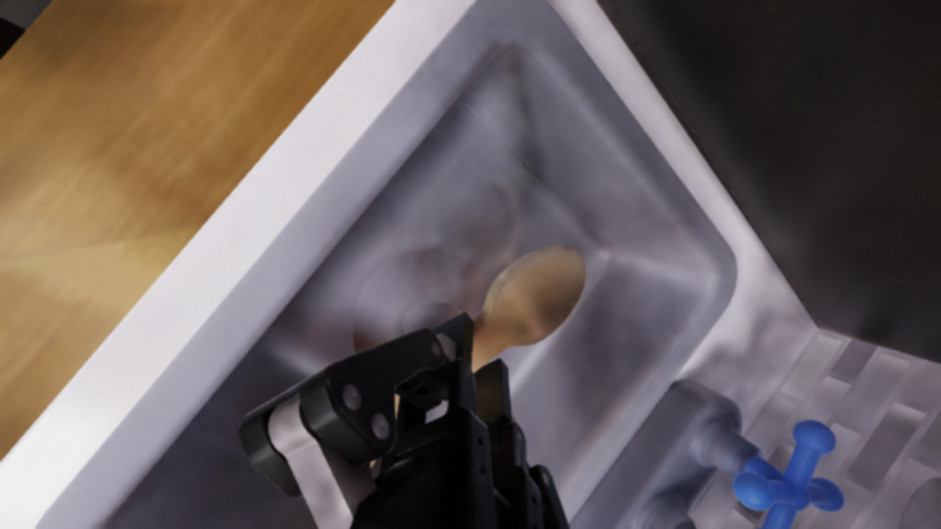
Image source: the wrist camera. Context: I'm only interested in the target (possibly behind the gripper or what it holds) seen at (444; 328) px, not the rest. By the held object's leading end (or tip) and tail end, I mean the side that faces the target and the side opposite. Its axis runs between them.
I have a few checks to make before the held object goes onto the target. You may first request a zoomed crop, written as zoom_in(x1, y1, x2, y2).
zoom_in(260, 120, 650, 510)
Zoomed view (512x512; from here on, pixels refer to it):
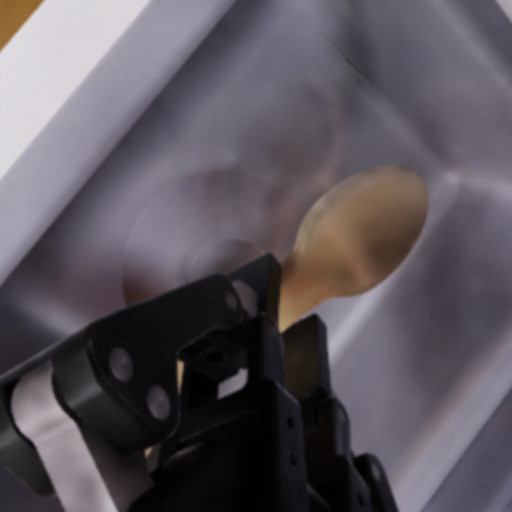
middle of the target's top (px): (243, 274)
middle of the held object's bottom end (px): (256, 304)
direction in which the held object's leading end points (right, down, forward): [-0.31, -0.19, 0.93]
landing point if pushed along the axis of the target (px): (233, 272)

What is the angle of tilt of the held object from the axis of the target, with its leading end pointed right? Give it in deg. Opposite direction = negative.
2

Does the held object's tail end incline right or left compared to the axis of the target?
left

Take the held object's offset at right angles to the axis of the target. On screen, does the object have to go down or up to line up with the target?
Down

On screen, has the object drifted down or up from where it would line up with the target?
Up
